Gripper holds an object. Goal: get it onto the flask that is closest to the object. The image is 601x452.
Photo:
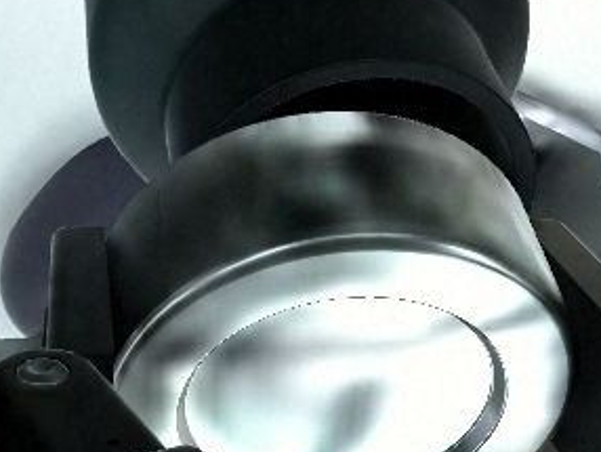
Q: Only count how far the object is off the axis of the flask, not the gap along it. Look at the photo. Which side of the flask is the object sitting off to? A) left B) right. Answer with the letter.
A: A
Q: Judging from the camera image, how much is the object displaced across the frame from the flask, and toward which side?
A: 8 mm toward the left
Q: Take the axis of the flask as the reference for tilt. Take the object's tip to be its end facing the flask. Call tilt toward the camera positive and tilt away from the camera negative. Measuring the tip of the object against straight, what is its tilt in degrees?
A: +2°
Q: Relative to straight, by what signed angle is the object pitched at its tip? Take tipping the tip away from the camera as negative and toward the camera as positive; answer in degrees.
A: +2°
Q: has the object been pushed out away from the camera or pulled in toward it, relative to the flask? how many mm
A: pushed out away from the camera, 2 mm
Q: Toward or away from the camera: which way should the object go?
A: Toward the camera
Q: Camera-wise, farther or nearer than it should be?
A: Farther
